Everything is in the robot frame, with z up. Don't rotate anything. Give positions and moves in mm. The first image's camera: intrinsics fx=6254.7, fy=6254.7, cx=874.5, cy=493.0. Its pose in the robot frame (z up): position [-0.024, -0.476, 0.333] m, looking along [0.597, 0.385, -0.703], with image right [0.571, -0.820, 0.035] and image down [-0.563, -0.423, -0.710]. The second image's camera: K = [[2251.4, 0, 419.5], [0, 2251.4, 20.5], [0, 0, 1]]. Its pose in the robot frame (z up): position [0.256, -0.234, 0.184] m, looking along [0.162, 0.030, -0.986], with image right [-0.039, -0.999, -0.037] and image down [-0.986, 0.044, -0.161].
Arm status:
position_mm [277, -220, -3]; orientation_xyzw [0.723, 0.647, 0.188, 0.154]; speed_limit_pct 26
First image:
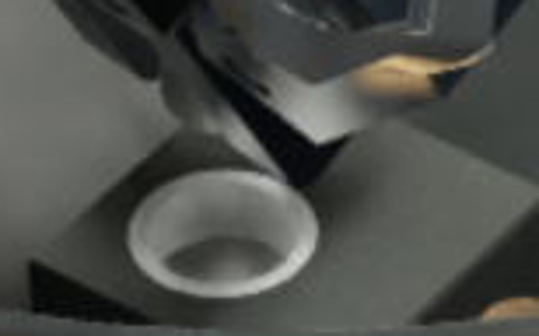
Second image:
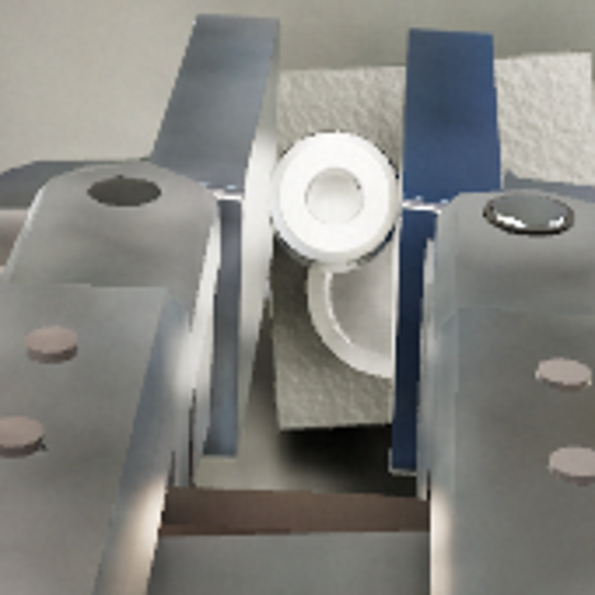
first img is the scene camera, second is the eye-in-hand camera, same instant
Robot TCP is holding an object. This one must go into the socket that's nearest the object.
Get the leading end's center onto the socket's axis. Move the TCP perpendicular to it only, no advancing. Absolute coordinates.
[270, -225, -3]
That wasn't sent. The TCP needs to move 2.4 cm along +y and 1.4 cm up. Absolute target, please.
[277, -196, 11]
